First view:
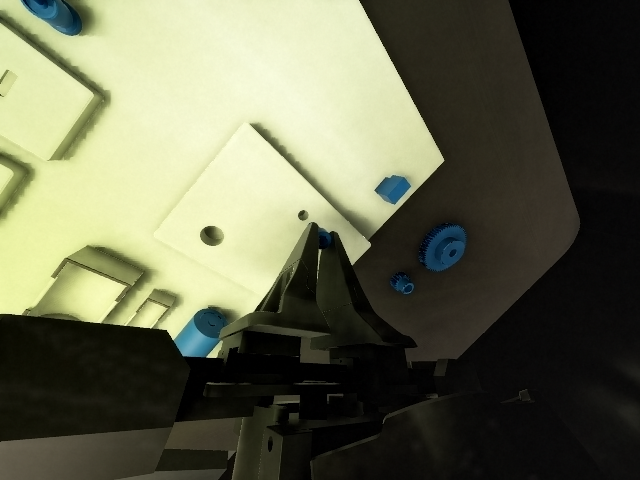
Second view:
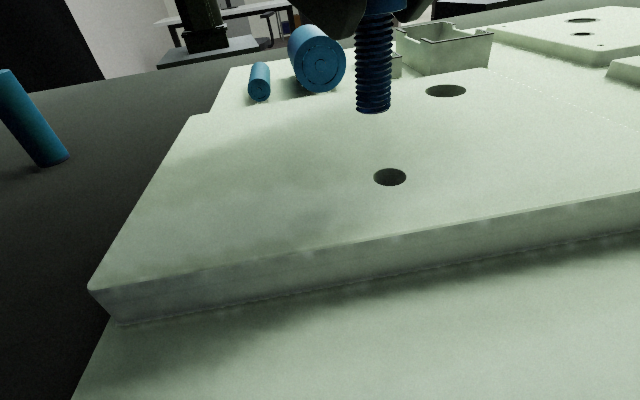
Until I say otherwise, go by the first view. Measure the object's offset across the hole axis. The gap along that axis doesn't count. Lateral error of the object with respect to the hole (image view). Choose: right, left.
Right
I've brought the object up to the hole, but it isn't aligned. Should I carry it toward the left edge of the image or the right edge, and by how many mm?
The left edge, 2.5 mm
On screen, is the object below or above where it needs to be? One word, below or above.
below
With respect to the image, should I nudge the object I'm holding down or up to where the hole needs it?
up
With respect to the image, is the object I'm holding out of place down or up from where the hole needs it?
down
